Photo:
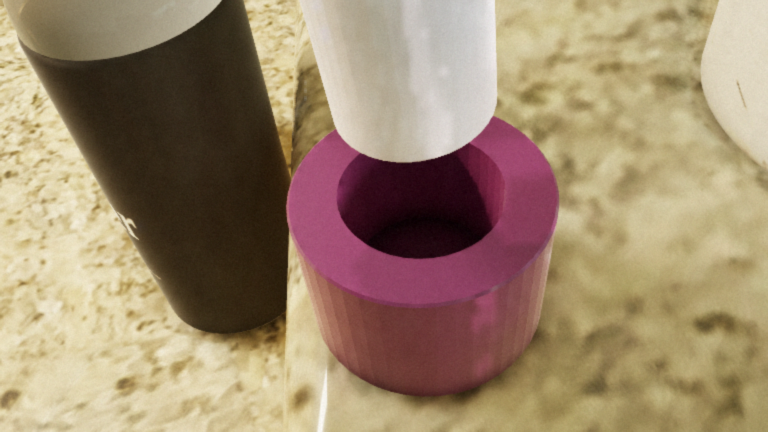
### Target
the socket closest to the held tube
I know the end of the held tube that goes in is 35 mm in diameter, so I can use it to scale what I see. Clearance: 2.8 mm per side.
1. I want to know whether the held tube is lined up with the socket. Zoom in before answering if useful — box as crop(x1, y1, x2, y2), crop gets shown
crop(290, 30, 620, 360)
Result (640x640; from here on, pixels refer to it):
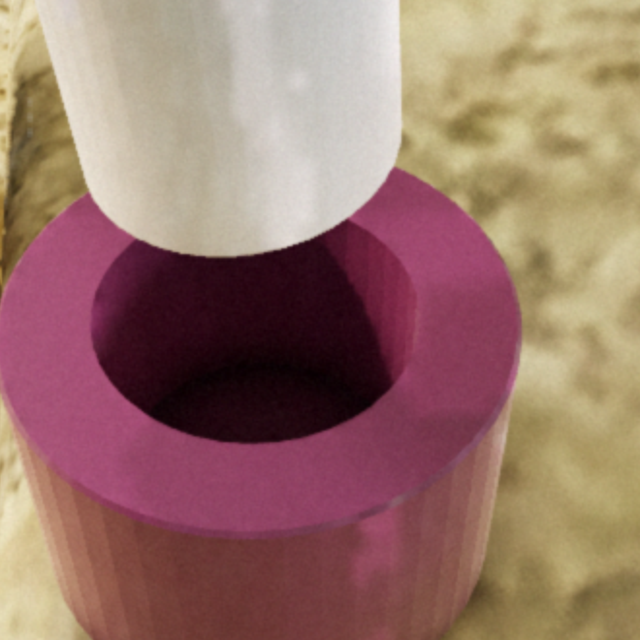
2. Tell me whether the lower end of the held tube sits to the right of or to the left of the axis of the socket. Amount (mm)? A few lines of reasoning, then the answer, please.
Lower end at (241, 148), socket at (253, 311)
Gap along the axis ≈ 26.0 mm
Pushed straight in, it lands at (251, 308)
Its miss has a component of 1.8 px to the left
Scale that way ≈ 8.11 px/mm
Offset = 1.8 / 8.11 = 0.2 mm
Final answer: 0.2 mm left
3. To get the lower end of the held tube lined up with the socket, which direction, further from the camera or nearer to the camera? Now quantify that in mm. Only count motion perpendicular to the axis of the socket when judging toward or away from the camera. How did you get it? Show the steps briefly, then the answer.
Lower end at (241, 148), socket at (253, 311)
Gap along the axis ≈ 26.0 mm
Pushed straight in, it lands at (251, 308)
Its miss has a component of 3.5 px further from the camera
Scale that way ≈ 6.02 px/mm
Offset = 3.5 / 6.02 = 0.6 mm
Final answer: 0.6 mm nearer
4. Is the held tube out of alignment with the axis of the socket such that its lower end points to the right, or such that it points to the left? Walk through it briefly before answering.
Lower end at (241, 148)
10 mm back along its center line: (229, 76)
If it were straight, that would be at (237, 74)
The difference has a component of 7.9 px to the left
At about 9.72 px/mm, that's 7.9 / 9.72 = 0.8 mm
Its rear end leans asin(0.8 / 10) = 5° that way, so its lower end points to the right
Final answer: Right
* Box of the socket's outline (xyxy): [91, 198, 419, 443]
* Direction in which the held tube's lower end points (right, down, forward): [0.16, 0.62, 0.77]
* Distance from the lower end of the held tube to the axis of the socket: 0.6 mm
